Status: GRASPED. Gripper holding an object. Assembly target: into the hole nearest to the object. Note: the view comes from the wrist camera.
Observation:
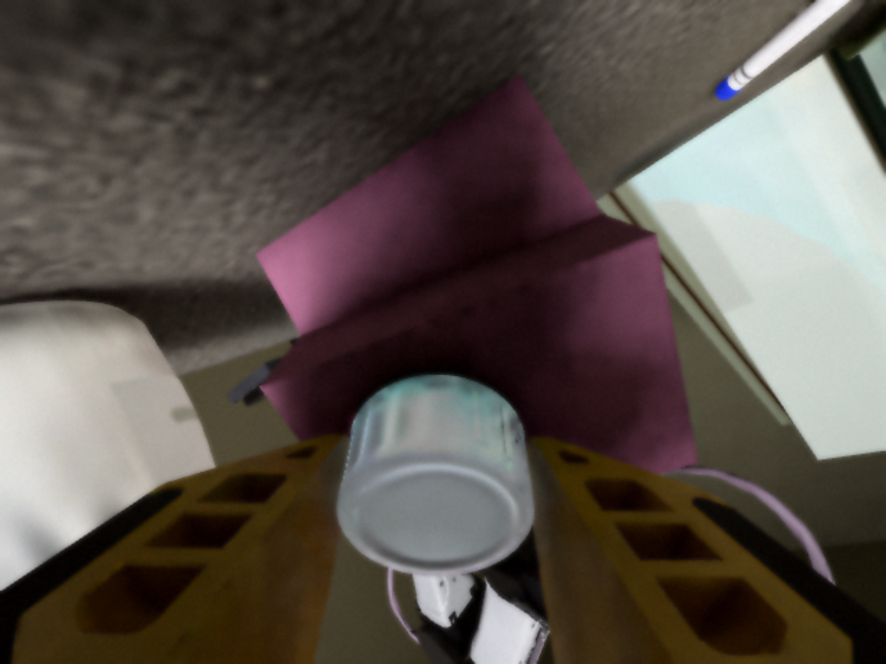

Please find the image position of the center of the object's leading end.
[437, 444]

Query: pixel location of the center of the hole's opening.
[435, 446]

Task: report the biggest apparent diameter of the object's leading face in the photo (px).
173 px

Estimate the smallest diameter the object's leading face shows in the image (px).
127 px

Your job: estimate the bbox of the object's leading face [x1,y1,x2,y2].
[351, 373, 523, 501]

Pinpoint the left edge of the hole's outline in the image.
[345, 443]

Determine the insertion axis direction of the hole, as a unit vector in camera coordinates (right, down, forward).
[0.01, -0.42, 0.91]

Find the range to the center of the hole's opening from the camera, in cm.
11.1 cm

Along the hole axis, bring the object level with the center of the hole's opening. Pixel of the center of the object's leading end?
[437, 436]

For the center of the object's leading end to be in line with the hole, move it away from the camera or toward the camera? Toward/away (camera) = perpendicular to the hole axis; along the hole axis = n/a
away

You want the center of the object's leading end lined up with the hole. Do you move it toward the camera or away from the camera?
away

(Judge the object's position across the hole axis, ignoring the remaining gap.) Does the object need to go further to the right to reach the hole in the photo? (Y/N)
N

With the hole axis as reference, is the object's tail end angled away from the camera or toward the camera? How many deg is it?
away, 4.0°

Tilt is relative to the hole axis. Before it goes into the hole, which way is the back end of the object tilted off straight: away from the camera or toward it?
The back end is tilted 4.0° away from the camera.

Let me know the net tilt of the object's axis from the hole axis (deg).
4.0°
